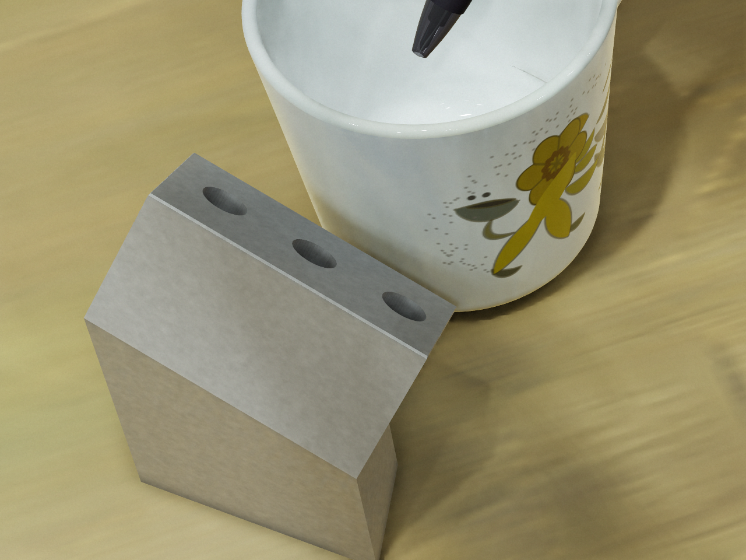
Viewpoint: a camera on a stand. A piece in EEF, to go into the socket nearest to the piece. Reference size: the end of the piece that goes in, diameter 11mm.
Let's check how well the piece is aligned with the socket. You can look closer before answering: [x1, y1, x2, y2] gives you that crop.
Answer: [150, 0, 580, 430]
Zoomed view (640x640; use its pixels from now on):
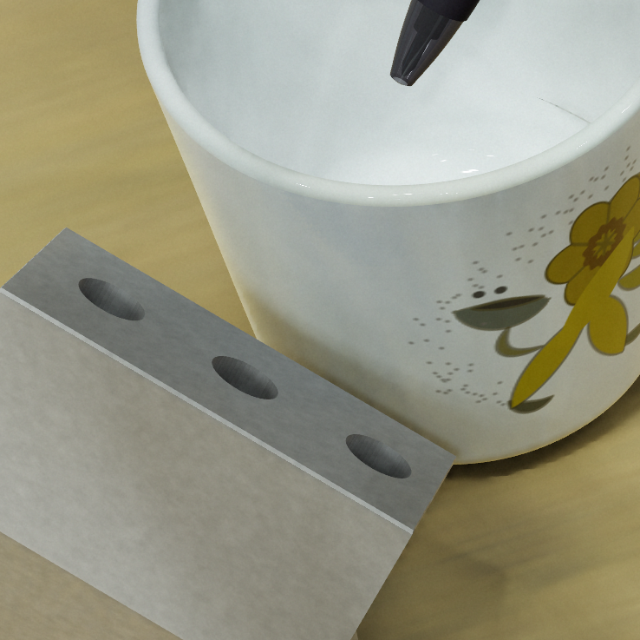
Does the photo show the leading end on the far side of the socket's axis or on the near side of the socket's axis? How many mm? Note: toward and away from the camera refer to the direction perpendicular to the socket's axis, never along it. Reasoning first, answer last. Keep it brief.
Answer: Leading end at (400, 81), socket at (245, 377)
Gap along the axis ≈ 55.5 mm
Pushed straight in, it lands at (241, 366)
Its miss has a component of 7.6 px to the far side
Scale that way ≈ 2.25 px/mm
Offset = 7.6 / 2.25 = 3.4 mm
Answer: Far side, 3.4 mm
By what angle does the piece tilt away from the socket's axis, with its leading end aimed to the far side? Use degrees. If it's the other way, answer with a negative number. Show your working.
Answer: Leading end at (400, 81)
10 mm back along its center line: (428, 27)
If it were straight, that would be at (429, 27)
The difference has a component of 0.2 px to the near side
At about 1.74 px/mm, that's 0.2 / 1.74 = 0.1 mm
Its tail end leans asin(0.1 / 10) = 1° that way, so its leading end points to the far side
Answer: 1
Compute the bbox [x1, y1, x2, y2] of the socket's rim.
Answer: [211, 356, 278, 399]
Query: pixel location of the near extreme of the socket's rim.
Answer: (238, 389)
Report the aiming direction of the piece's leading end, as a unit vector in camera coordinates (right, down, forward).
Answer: [-0.44, 0.82, 0.38]
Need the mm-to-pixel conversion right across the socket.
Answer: 6.2
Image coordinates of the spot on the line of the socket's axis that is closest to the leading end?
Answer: (404, 90)
